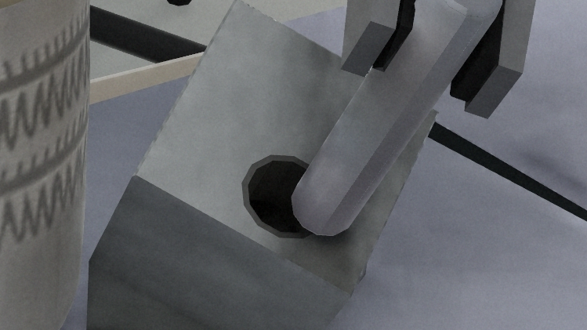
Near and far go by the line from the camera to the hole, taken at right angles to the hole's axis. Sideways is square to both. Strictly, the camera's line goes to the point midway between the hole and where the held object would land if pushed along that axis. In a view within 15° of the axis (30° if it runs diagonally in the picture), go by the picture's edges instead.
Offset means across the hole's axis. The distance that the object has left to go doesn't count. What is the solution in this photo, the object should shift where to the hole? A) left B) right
A
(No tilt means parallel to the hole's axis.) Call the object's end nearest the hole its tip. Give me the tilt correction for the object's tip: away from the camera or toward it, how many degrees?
Away from the camera, 5°
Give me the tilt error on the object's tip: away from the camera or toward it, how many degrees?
Toward the camera, 5°
